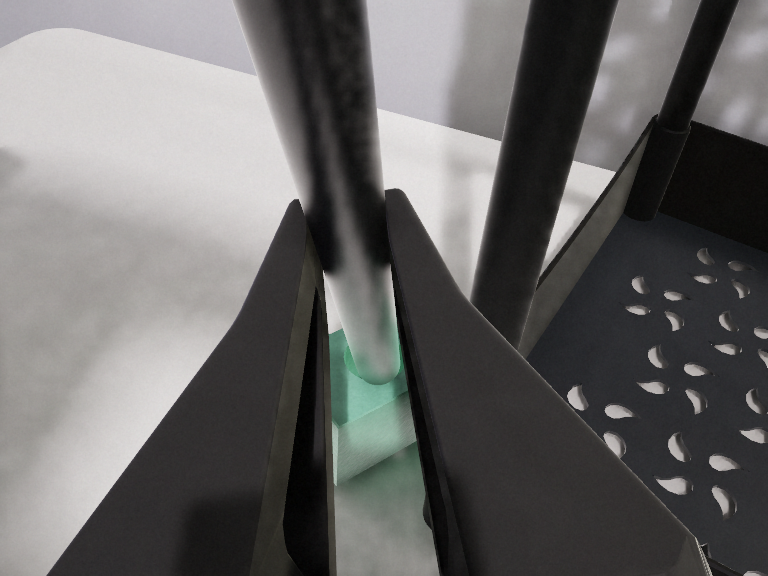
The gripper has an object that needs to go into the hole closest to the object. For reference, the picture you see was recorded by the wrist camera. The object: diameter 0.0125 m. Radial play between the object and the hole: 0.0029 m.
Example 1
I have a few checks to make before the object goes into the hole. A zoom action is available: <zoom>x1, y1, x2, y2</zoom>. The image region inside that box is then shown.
<zoom>220, 210, 480, 470</zoom>
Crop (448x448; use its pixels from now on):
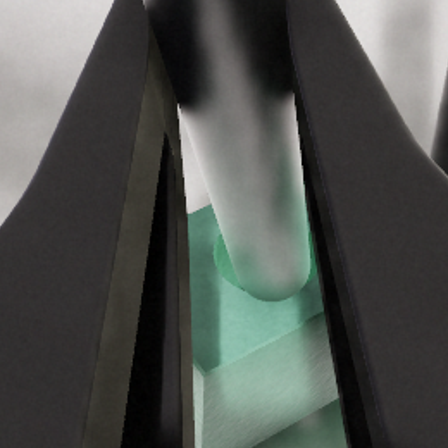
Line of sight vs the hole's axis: 41°
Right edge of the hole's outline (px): (320, 258)
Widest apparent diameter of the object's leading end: 76 px
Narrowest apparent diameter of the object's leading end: 73 px
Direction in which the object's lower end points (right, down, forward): [0.04, 0.35, 0.94]
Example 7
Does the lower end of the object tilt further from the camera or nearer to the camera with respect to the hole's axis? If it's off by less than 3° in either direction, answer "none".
Further
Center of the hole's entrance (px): (267, 253)
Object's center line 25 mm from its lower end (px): (263, 223)
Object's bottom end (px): (272, 265)
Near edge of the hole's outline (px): (263, 295)
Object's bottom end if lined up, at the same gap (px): (268, 239)
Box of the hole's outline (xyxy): [213, 214, 320, 295]
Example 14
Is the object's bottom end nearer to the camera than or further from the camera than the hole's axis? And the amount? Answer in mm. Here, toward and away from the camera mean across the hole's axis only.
6 mm nearer
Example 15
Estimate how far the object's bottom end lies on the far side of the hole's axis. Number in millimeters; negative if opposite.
-6
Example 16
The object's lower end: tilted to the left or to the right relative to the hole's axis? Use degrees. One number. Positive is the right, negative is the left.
4
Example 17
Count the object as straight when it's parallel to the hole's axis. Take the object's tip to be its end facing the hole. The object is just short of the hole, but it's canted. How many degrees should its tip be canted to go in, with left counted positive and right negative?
+4°
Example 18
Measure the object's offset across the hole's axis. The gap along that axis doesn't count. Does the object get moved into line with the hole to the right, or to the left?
left
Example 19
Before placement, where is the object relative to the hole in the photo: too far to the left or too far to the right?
It's too far to the right.
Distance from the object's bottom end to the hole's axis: 6 mm
